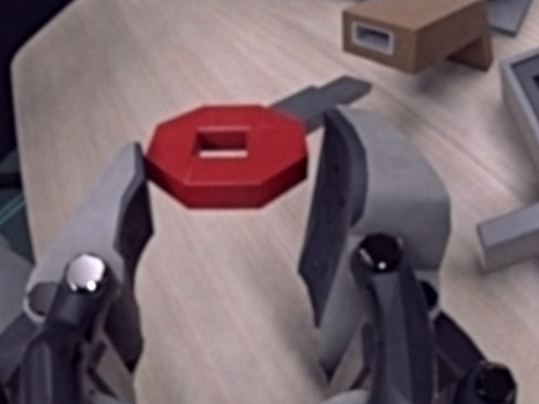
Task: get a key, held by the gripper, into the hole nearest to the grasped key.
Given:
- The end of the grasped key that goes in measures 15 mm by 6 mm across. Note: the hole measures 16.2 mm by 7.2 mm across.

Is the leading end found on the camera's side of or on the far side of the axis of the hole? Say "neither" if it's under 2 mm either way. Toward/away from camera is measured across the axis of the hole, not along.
Far side

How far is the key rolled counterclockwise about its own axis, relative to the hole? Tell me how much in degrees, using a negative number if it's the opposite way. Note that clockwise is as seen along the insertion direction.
0

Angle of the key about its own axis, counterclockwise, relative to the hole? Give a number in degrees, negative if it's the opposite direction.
0

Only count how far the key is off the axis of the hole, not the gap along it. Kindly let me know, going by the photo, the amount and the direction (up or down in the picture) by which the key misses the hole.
Down, 13 mm

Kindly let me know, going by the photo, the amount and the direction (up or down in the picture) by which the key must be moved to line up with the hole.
Up, 13 mm

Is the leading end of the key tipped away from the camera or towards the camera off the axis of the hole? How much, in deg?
Away, 8°

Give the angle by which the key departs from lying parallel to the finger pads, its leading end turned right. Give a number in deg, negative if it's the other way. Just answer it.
+48

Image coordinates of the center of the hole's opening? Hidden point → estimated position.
(372, 37)

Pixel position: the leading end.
(361, 81)

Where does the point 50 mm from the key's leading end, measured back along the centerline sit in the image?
(265, 131)

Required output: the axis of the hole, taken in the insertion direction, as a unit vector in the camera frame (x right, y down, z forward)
[0.81, -0.34, 0.48]

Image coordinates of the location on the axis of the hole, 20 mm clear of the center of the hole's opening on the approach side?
(335, 53)

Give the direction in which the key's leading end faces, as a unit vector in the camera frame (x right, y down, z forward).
[0.74, -0.30, 0.59]

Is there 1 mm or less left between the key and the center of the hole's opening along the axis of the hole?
No

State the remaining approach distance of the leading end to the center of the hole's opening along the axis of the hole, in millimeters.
8 mm

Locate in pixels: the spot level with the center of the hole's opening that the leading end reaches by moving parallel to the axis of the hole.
(375, 74)
